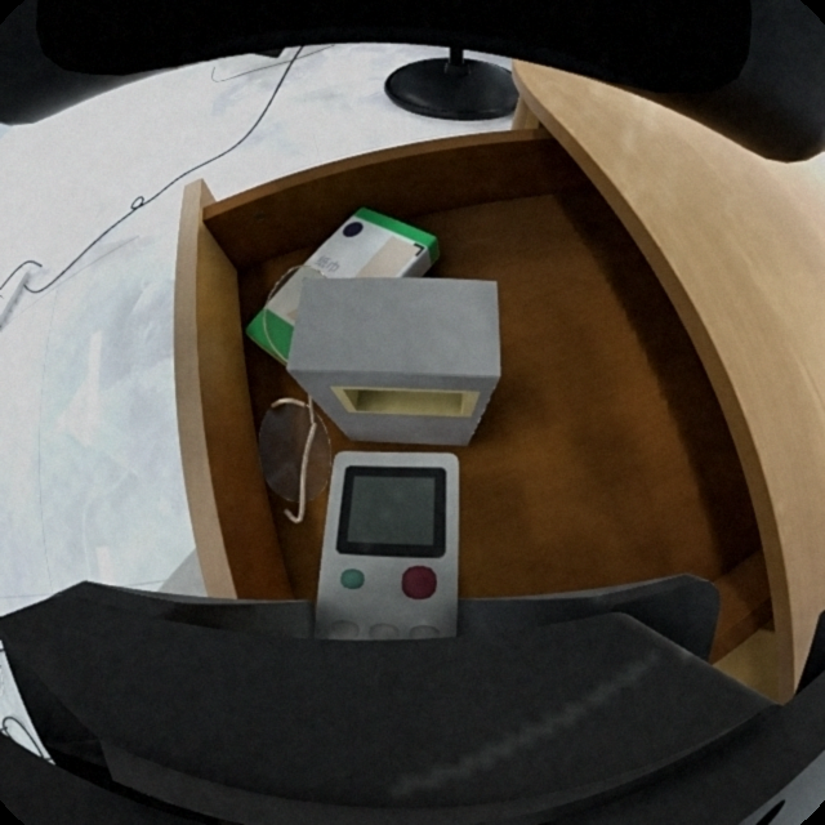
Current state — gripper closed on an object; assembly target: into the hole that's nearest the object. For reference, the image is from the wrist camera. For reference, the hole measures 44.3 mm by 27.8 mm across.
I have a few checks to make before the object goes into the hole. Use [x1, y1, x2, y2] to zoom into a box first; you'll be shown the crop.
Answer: [140, 270, 600, 730]
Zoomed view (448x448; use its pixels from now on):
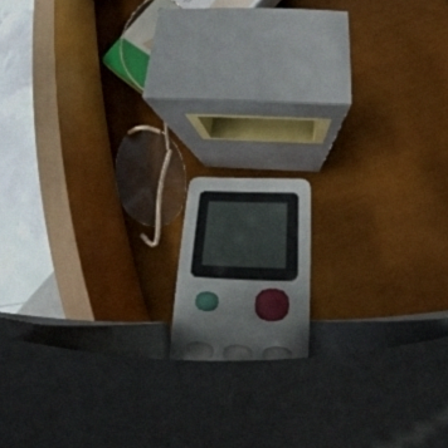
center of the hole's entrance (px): (259, 129)
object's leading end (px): (252, 193)
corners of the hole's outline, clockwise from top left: (197, 116), (319, 120), (313, 141), (210, 137)
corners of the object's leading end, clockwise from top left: (191, 177), (308, 178), (306, 206), (204, 204)
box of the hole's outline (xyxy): [197, 116, 319, 141]
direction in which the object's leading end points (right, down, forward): [0.04, -0.84, 0.54]
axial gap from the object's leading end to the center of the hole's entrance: 26.1 mm
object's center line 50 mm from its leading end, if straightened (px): (244, 331)
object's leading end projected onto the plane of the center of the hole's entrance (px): (256, 123)

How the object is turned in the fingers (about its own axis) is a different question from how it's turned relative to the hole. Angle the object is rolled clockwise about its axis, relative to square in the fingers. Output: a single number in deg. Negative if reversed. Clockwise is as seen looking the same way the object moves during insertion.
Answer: -7

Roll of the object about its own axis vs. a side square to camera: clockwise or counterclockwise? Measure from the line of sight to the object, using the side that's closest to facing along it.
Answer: counterclockwise

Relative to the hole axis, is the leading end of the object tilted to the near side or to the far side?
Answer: far side

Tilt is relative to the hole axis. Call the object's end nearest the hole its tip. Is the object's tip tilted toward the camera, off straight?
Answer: No.

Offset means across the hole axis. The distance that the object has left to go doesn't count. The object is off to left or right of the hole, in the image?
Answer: Left

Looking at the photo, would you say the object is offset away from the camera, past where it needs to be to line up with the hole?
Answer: No

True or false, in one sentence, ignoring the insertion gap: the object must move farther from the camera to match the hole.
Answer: True, it must move farther from the camera.

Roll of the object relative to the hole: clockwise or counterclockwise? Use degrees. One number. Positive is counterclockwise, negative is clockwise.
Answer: 1
